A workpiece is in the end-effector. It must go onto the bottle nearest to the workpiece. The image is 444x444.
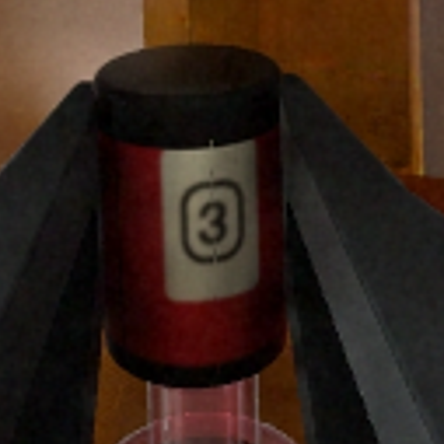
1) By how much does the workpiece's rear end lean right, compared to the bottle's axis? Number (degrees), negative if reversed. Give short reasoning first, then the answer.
Lower end at (196, 329)
30 mm back along its center line: (188, 82)
If it were straight, that would be at (189, 76)
The difference has a component of 1.7 px left
At about 8.49 px/mm, that's 1.7 / 8.49 = 0.2 mm
Its rear end leans asin(0.2 / 30) = 0° that way
=> 0
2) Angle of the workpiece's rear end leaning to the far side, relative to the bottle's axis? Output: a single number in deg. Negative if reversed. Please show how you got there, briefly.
Lower end at (196, 329)
30 mm back along its center line: (188, 82)
If it were straight, that would be at (189, 76)
The difference has a component of 5.1 px to the near side
At about 1.95 px/mm, that's 5.1 / 1.95 = 2.6 mm
Its rear end leans asin(2.6 / 30) = 5° that way, so its lower end points to the far side
=> -5
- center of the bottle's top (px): (202, 364)
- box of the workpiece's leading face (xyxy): [105, 281, 287, 388]
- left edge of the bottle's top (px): (146, 365)
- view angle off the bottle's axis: 62°
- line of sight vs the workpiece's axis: 59°
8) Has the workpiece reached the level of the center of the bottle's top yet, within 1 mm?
no
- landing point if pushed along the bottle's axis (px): (197, 363)
